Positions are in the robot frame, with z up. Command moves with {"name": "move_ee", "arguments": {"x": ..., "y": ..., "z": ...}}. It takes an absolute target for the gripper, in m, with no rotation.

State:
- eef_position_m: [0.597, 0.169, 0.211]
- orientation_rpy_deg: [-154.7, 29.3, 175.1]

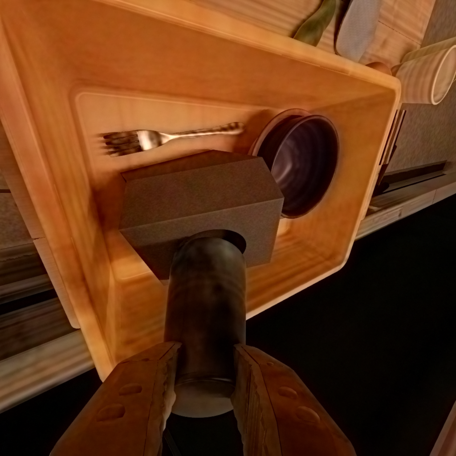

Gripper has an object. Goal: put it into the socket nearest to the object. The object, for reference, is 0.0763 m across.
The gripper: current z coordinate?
0.211
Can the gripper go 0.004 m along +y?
{"name": "move_ee", "arguments": {"x": 0.597, "y": 0.173, "z": 0.211}}
